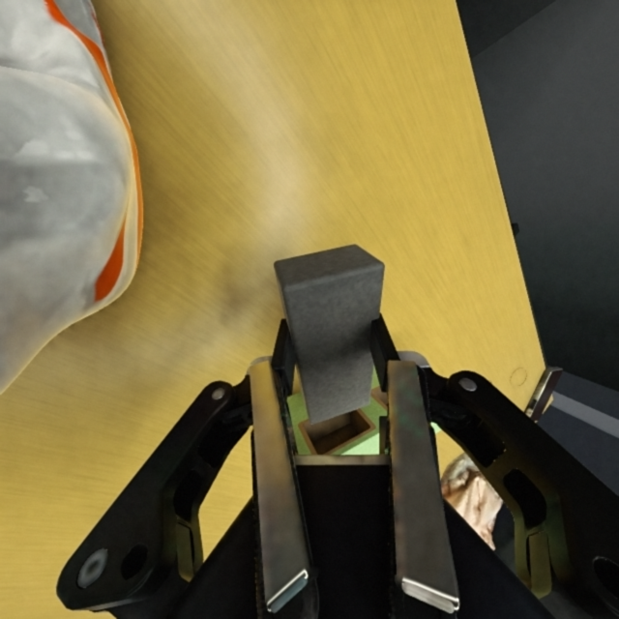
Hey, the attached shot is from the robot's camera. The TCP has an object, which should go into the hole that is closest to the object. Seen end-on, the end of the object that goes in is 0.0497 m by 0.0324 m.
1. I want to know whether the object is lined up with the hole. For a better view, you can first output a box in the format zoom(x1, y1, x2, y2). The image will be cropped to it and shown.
zoom(150, 190, 490, 530)
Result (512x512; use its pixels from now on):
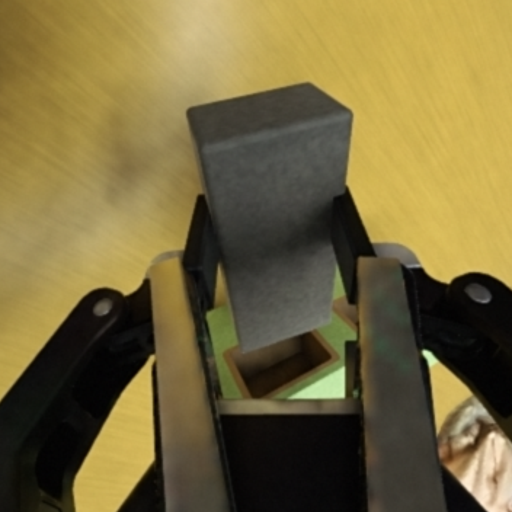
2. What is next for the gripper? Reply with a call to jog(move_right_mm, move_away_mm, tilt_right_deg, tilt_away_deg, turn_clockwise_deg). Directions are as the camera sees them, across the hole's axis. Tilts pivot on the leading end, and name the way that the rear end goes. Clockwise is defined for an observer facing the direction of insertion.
jog(-0.5, -2.7, 0, 15, -11)
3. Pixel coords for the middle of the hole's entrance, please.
(279, 355)
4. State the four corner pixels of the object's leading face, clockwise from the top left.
(227, 302), (306, 277), (332, 325), (242, 355)
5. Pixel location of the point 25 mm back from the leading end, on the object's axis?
(274, 285)
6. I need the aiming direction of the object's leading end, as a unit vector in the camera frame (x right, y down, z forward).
[0.11, 0.80, 0.58]
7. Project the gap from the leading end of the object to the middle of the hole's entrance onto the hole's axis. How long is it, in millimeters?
28.6 mm
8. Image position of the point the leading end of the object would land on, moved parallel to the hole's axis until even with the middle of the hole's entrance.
(280, 351)
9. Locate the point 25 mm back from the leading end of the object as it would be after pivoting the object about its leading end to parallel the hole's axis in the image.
(273, 275)
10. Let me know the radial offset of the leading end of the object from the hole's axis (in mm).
2.7
